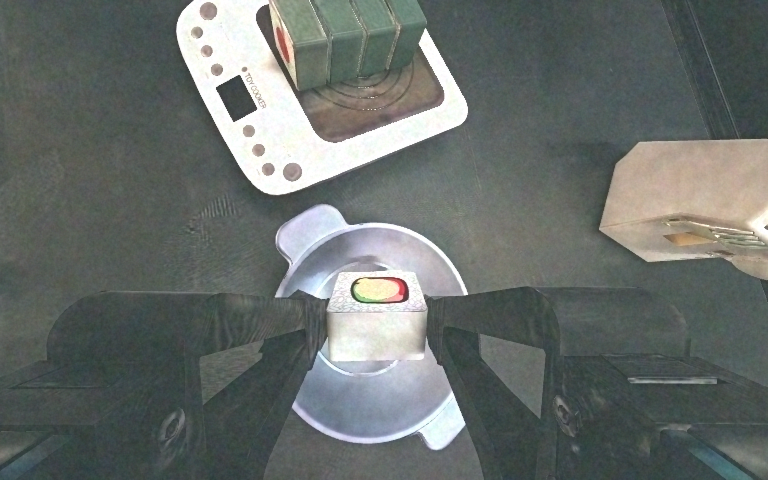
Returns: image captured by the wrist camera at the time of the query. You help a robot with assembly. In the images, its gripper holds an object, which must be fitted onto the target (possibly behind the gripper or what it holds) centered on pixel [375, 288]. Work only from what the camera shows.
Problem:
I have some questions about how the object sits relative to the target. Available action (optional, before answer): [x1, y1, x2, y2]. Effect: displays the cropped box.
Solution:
[320, 230, 480, 390]
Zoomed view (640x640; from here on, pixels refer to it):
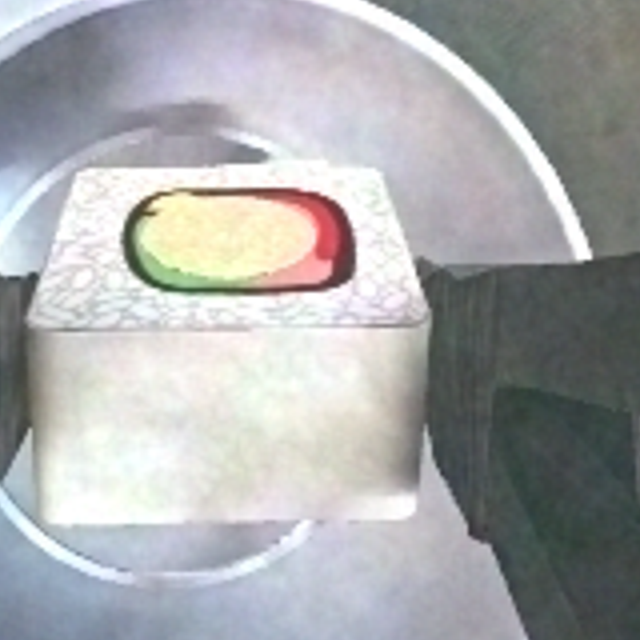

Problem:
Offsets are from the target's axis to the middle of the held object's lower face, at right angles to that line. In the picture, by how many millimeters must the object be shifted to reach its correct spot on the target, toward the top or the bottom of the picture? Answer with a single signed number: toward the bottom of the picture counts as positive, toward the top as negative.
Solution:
-2.3 mm

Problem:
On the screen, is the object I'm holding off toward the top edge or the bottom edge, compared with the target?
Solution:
bottom

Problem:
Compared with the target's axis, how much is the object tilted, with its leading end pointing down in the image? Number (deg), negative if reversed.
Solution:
-26

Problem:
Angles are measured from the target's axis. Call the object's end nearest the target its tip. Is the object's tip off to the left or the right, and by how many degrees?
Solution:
The right, 11°
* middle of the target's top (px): [221, 234]
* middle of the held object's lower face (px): [229, 252]
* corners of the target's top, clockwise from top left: [101, 174], [324, 157], [336, 292], [110, 318]
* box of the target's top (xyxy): [101, 157, 336, 318]
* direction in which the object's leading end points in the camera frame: [-0.03, -0.28, 0.96]
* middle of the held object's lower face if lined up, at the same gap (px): [238, 236]
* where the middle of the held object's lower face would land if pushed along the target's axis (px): [213, 249]
